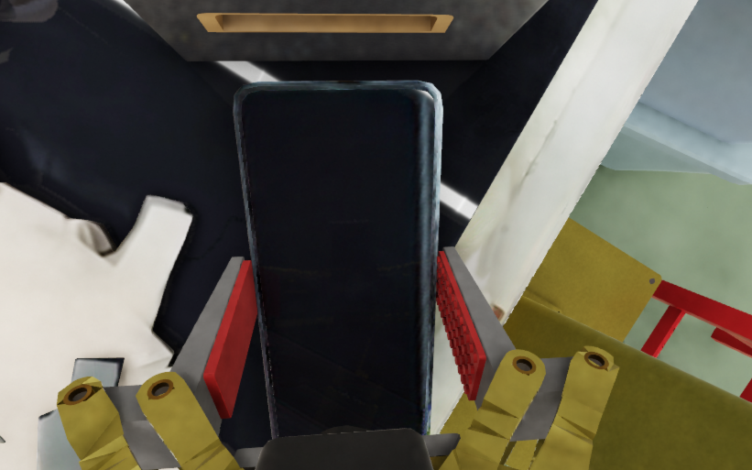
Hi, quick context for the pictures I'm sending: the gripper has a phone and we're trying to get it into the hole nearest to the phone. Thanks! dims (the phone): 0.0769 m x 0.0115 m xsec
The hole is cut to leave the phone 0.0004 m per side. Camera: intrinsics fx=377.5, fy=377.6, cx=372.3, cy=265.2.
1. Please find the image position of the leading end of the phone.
(338, 82)

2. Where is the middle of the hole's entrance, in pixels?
(329, 23)

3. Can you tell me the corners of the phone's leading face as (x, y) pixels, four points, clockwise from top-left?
(239, 80), (433, 77), (427, 84), (247, 87)

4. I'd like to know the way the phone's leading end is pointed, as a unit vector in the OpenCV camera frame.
[-0.03, -0.97, -0.24]

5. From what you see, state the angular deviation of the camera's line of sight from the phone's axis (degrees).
78

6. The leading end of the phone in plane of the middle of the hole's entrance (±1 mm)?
No

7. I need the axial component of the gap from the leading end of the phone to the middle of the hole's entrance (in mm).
20.2

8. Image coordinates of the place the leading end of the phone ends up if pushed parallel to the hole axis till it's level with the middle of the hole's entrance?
(335, 23)

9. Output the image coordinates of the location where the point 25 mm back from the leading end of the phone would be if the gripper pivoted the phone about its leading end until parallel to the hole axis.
(341, 152)

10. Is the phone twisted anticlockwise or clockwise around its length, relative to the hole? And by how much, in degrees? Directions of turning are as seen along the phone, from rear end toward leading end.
2° anticlockwise

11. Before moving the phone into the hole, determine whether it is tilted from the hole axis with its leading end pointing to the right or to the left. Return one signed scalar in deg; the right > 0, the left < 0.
0

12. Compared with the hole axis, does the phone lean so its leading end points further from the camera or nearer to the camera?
Nearer

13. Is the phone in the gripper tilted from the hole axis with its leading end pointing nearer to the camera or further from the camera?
Nearer

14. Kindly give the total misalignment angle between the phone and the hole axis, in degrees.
5
